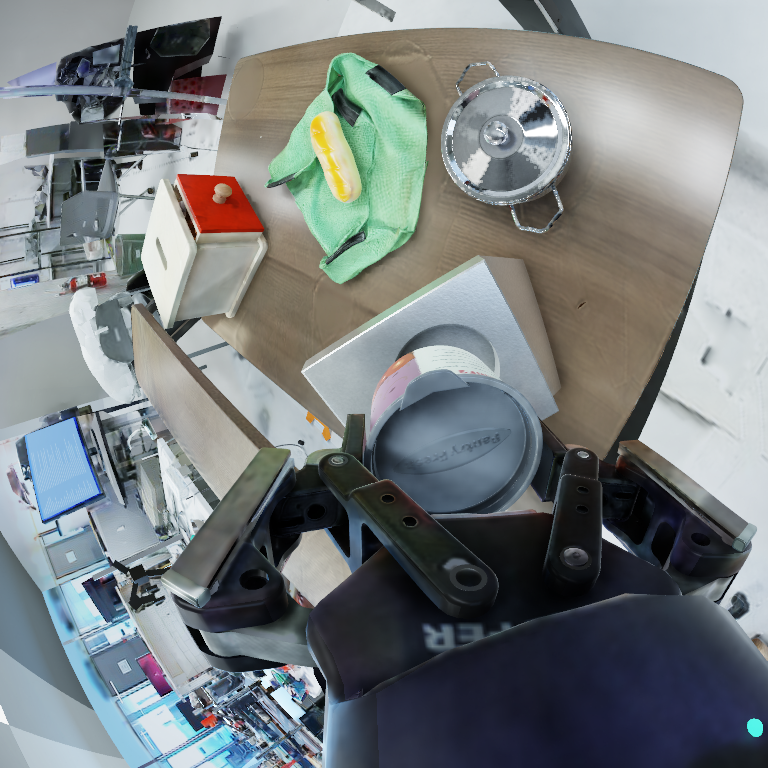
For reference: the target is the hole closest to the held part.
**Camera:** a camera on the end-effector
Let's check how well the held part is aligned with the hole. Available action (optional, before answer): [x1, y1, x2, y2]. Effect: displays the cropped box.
[210, 270, 540, 600]
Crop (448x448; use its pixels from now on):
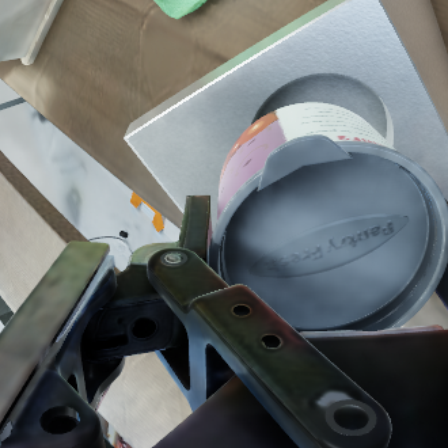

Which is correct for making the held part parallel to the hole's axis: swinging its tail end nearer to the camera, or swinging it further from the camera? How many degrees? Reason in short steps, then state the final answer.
Leading end at x=306, y=185
50 mm back along its center line: x=333, y=260
If it were straight, that would be at x=326, y=273
The difference has a component of 10.0 px nearer to the camera
At about 2.88 px/mm, that's 10.0 / 2.88 = 3.5 mm
Its tail end leans asin(3.5 / 50) = 4° that way, so its leading end points further from the camera
Final answer: 4° further

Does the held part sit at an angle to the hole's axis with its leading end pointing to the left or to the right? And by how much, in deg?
3° left

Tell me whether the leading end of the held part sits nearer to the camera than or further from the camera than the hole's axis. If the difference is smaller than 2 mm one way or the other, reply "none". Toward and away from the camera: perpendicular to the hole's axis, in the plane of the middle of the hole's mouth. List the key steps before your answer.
Leading end at x=306, y=185, hole at x=321, y=145
Gap along the axis ≈ 46.5 mm
Pushed straight in, it lands at x=294, y=134
Its miss has a component of 18.4 px nearer to the camera
Scale that way ≈ 2.11 px/mm
Offset = 18.4 / 2.11 = 8.7 mm
Final answer: Nearer

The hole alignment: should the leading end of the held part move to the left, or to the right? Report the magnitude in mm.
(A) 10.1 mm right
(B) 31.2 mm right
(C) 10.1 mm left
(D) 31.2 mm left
A
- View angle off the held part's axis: 25°
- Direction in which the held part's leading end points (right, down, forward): [-0.03, -0.35, 0.94]
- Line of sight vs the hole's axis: 26°
